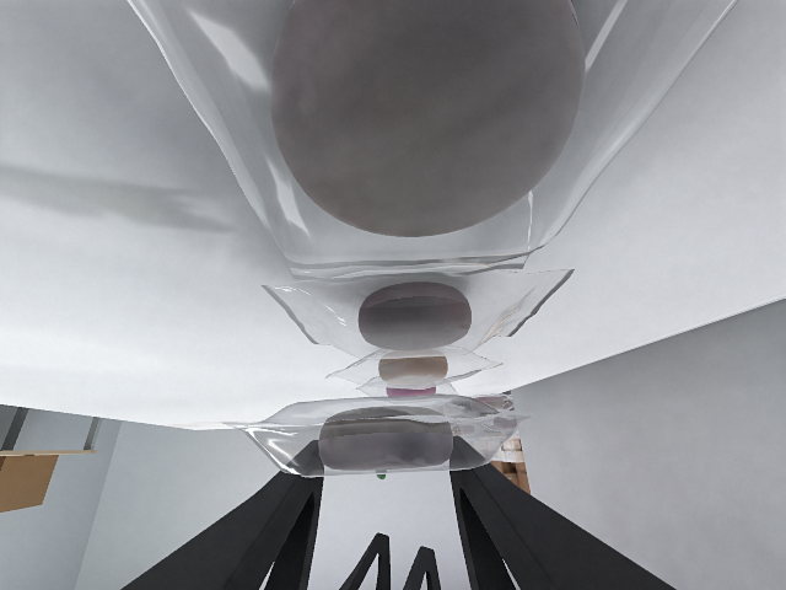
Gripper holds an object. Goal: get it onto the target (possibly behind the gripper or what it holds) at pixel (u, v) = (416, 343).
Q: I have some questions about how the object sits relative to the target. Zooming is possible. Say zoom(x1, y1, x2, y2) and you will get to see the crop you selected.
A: zoom(180, 180, 590, 590)
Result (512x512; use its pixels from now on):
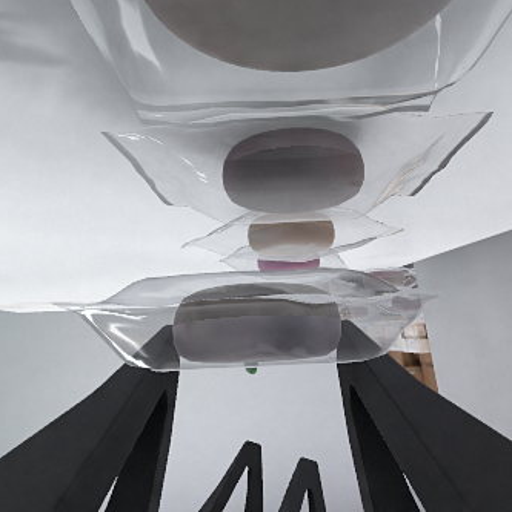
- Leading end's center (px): (256, 287)
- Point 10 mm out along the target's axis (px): (298, 239)
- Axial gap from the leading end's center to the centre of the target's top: 22 mm
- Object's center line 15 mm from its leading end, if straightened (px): (257, 351)
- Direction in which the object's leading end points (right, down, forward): [-0.04, -0.87, 0.48]
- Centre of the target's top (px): (295, 204)
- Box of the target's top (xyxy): [197, 169, 403, 228]
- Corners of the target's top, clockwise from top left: (197, 179), (403, 169), (362, 221), (222, 228)
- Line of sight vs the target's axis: 74°
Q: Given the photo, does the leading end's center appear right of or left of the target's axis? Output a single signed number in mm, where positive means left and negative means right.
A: 12
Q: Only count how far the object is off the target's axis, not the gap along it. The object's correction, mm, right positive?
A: 12 mm
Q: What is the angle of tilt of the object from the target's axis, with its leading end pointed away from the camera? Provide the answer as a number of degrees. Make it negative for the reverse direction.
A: 4
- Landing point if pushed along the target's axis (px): (253, 206)
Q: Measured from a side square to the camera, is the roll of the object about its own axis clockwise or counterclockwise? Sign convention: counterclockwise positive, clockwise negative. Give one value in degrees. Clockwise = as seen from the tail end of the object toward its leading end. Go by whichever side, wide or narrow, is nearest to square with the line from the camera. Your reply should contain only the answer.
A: 2
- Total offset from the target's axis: 12 mm
